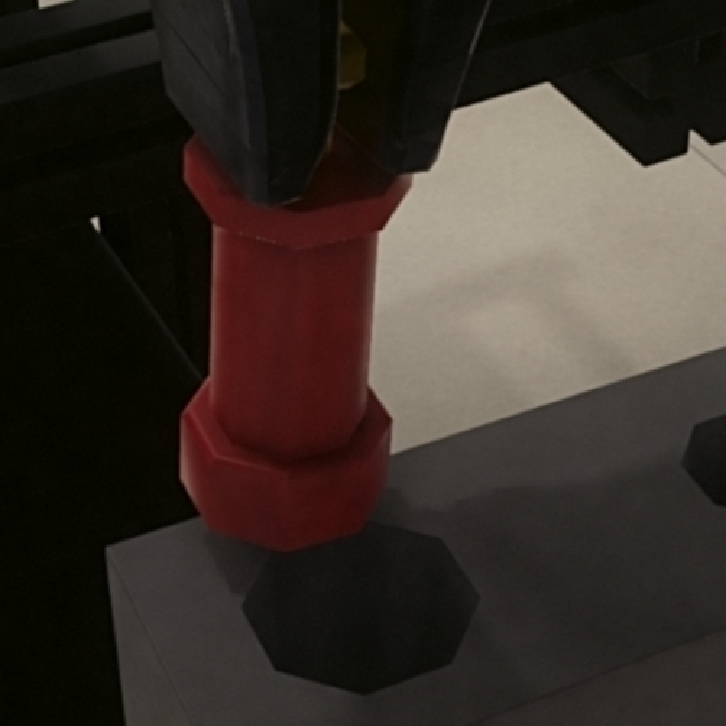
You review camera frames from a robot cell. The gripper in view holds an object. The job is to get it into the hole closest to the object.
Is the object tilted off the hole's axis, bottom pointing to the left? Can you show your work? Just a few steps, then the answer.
Bottom at [284, 487]
30 mm back along its center line: [295, 239]
If it were straight, that would be at [271, 245]
The difference has a component of 24.1 px to the right
At about 10.95 px/mm, that's 24.1 / 10.95 = 2.2 mm
Its tail end leans asin(2.2 / 30) = 4° that way, so its bottom points to the left
Final answer: Yes

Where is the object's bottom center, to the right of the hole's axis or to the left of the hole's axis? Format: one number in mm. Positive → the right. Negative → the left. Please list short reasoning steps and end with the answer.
Bottom at [284, 487], hole at [361, 602]
Gap along the axis ≈ 5.2 mm
Pushed straight in, it lands at [286, 525]
Its miss has a component of 71.9 px to the left
Scale that way ≈ 10.14 px/mm
Offset = 71.9 / 10.14 = 7.1 mm
Final answer: -7.1

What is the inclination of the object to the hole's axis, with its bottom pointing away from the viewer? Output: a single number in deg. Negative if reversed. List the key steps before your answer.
If it were straight, the object would be seen about 47° from end-on
It's seen about 48° from end-on
Its tail end leans 48 - 47 = 1° away from the viewer, so its bottom points toward the viewer
Final answer: -1

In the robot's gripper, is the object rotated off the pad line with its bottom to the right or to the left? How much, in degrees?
Left, 1°

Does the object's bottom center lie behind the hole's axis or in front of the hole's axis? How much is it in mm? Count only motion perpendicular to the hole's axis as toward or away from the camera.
Behind, 10.9 mm

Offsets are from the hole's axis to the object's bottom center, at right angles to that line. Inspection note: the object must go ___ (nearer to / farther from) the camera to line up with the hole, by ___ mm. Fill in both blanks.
Nearer to, 10.9 mm

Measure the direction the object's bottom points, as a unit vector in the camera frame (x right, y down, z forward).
[-0.07, 0.84, 0.53]

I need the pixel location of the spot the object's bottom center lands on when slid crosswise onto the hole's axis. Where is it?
[360, 563]

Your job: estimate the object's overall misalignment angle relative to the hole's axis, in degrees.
4°
